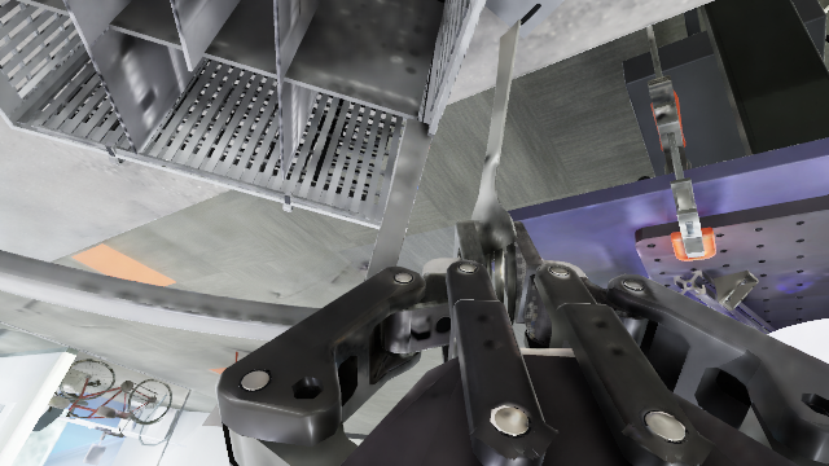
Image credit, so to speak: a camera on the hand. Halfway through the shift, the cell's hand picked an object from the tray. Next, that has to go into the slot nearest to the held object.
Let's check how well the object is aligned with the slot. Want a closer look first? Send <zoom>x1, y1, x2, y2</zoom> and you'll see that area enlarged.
<zoom>450, 0, 600, 150</zoom>
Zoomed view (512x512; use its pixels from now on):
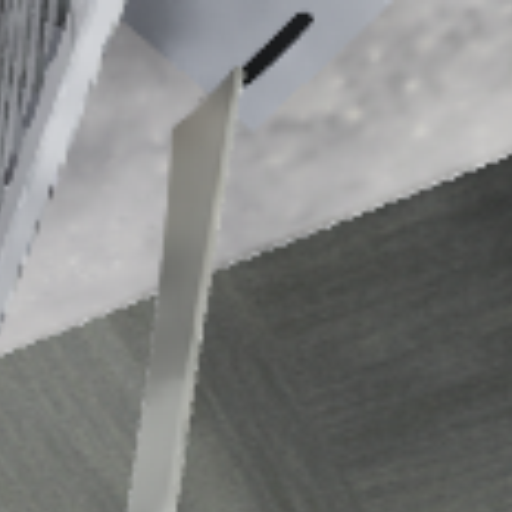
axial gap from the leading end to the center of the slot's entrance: 16 mm
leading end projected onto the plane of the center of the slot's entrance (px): [213, 41]

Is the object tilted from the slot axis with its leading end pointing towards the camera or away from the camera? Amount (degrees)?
1 degree towards

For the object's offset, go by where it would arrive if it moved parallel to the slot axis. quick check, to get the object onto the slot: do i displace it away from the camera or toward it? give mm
away from the camera, 2 mm
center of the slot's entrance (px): [273, 50]
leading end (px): [207, 100]
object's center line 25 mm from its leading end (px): [199, 205]

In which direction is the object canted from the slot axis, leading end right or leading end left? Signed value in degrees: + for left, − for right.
1
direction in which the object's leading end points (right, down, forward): [0.16, -0.84, 0.52]
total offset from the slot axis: 9 mm
